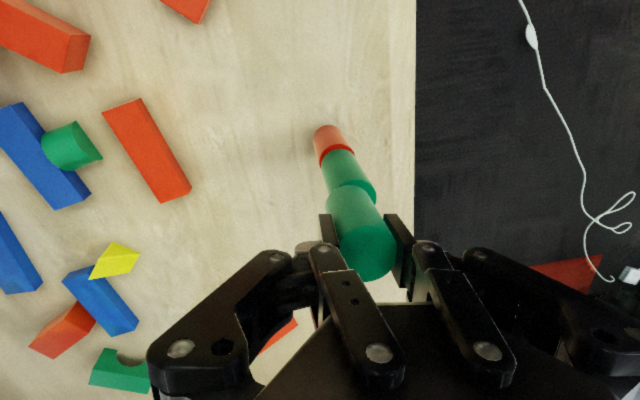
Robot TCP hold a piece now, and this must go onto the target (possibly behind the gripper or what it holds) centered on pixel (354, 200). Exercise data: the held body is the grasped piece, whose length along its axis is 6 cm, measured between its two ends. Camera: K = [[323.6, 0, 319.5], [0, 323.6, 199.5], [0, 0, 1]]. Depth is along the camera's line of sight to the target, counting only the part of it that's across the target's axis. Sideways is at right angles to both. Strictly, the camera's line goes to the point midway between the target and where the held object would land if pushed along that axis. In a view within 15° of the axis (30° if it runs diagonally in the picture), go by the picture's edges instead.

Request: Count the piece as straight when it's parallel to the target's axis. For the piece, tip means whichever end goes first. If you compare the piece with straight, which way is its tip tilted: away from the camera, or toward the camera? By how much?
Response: Away from the camera, 7 degrees
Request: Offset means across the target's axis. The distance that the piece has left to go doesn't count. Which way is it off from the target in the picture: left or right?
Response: Left
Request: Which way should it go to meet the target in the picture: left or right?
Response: Right
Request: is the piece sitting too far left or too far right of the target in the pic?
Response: too far left
